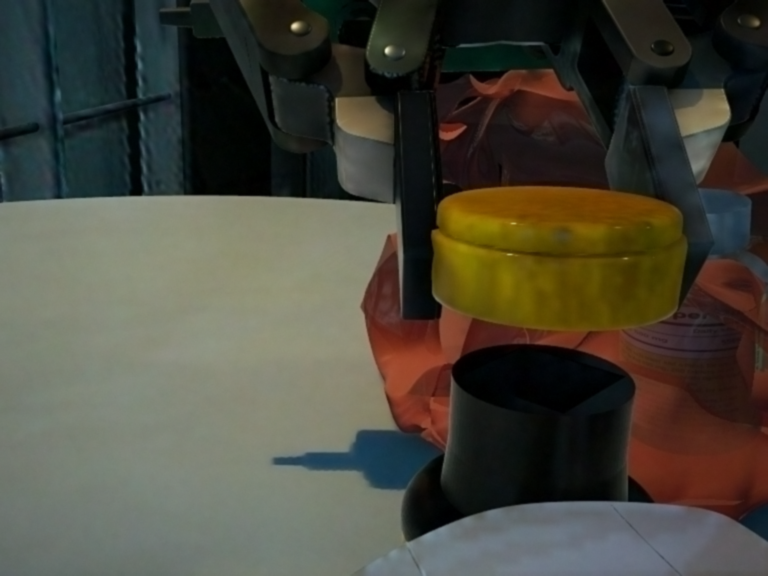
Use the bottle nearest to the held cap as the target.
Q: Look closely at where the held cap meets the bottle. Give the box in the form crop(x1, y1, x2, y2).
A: crop(350, 150, 760, 560)
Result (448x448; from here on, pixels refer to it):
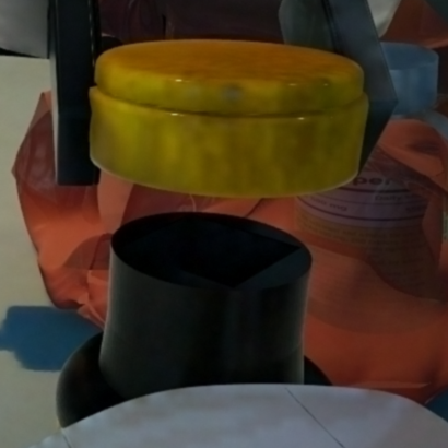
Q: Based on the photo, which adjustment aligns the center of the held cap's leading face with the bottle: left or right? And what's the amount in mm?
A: left, 1 mm
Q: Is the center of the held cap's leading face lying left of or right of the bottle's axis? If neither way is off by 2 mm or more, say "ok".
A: ok
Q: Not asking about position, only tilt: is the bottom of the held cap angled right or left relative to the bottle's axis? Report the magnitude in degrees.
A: right, 1°
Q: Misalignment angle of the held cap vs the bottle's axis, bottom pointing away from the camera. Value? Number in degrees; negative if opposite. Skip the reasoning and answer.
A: -2
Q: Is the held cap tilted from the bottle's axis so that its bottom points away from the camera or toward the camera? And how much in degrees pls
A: toward, 2°
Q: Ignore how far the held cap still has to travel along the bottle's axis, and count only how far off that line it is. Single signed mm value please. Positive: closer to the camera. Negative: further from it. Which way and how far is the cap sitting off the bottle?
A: 2
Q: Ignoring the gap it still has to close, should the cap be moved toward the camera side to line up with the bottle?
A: No
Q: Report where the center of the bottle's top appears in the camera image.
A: (209, 246)
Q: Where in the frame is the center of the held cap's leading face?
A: (220, 157)
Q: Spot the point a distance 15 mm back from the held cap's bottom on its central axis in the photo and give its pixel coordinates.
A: (226, 59)
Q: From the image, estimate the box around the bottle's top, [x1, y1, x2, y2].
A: [110, 210, 312, 290]
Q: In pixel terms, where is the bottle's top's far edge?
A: (212, 211)
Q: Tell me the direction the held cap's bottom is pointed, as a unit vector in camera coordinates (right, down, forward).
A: [-0.01, 0.96, 0.26]
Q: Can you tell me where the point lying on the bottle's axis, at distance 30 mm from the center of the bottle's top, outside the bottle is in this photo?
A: (224, 62)
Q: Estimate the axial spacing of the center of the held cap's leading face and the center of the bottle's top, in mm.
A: 16 mm
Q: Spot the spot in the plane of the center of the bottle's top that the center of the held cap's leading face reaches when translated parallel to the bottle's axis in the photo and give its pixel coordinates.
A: (212, 252)
